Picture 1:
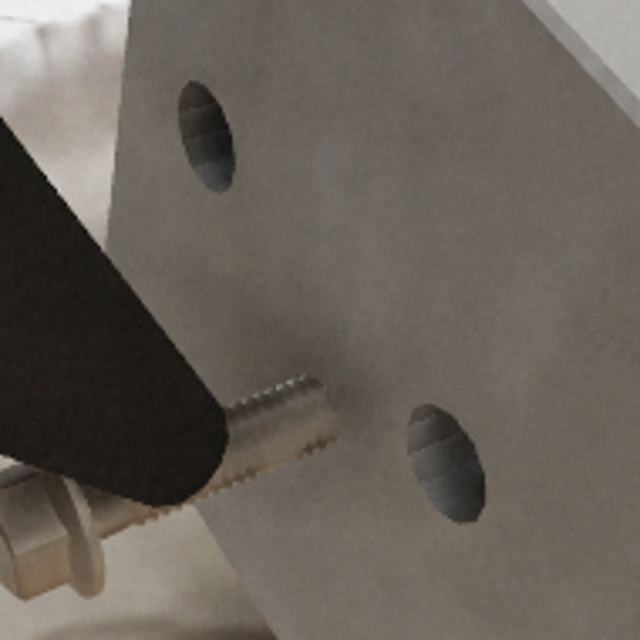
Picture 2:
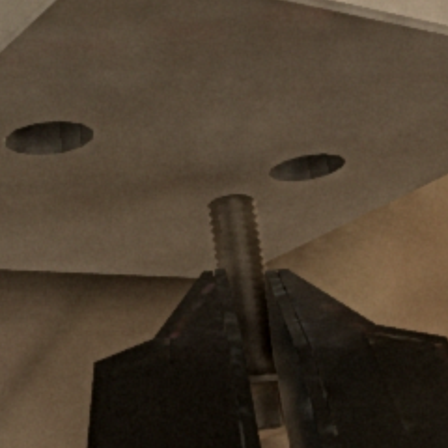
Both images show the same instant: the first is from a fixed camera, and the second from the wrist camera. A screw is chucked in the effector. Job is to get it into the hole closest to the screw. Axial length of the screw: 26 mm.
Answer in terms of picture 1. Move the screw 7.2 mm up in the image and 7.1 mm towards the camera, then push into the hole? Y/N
No. That move goes the wrong way. Shift the screw 7.2 mm down in the image and 7.1 mm towards the camera. Then slide it straight in.

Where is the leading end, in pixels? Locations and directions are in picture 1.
(322, 408)

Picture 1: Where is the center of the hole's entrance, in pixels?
(444, 464)

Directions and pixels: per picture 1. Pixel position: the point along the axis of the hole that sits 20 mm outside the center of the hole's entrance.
(200, 572)

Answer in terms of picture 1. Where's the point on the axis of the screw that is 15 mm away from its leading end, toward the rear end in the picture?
(144, 480)

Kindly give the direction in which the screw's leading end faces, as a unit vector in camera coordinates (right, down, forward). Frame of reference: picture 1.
[0.85, -0.36, 0.40]

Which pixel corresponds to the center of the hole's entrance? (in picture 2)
(307, 168)

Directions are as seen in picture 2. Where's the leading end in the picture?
(231, 200)

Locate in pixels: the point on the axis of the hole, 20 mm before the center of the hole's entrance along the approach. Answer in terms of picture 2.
(337, 333)

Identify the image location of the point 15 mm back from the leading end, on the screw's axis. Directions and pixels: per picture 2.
(249, 329)

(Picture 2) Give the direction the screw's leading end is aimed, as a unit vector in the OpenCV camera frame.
[-0.13, -0.93, 0.35]

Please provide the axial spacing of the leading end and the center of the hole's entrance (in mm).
3.6

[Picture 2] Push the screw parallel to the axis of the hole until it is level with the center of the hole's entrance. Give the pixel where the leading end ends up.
(226, 171)

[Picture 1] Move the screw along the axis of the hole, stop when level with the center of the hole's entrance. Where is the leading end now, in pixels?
(362, 392)

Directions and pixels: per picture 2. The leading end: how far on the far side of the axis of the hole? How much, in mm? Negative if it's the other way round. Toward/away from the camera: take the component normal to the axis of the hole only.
-3.8

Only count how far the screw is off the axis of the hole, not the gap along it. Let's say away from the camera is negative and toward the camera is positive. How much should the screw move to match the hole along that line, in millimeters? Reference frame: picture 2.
-3.8 mm
